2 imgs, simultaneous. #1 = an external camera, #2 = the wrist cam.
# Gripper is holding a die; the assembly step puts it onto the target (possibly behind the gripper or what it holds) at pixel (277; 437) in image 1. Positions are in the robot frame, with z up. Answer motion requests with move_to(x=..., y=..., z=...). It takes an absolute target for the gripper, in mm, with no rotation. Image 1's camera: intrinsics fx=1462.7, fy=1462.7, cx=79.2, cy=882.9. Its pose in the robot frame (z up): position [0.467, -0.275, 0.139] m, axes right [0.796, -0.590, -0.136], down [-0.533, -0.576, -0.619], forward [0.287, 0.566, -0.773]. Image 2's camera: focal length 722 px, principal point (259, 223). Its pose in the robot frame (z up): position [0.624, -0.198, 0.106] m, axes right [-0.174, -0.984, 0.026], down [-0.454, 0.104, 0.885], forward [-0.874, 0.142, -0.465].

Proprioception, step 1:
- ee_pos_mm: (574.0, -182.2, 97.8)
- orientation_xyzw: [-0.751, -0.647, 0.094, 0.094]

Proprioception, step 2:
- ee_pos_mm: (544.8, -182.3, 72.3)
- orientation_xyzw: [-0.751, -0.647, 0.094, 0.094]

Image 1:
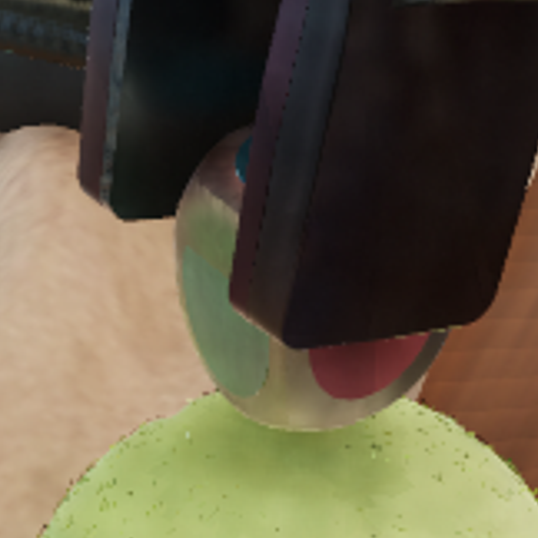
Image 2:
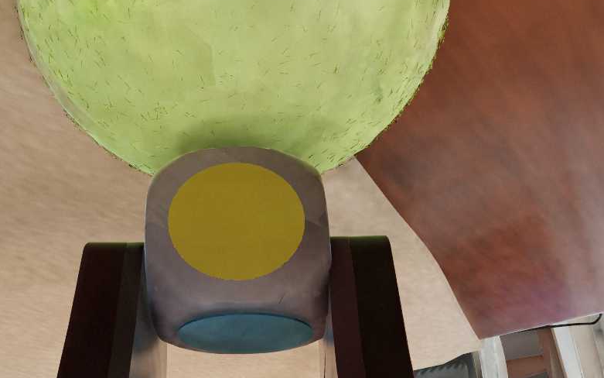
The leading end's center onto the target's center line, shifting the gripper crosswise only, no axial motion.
move_to(x=541.2, y=-181.4, z=72.3)
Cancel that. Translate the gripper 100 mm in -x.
move_to(x=444.8, y=-182.3, z=72.3)
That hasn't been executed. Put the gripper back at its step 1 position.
move_to(x=574.0, y=-182.2, z=97.8)
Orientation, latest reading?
[-0.751, -0.647, 0.094, 0.094]
